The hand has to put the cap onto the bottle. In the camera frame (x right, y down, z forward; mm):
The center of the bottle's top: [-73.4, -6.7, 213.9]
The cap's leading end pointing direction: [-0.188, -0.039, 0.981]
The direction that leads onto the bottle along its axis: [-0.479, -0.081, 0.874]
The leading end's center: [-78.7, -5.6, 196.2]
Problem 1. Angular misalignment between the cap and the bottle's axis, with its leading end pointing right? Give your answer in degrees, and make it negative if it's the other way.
18
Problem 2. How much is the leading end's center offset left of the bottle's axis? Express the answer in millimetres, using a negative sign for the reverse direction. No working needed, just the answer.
13.2
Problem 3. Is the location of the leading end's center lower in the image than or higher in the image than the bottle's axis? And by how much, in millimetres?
0.6 mm higher
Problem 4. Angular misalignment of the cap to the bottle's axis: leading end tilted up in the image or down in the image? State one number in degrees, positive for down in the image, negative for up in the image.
3
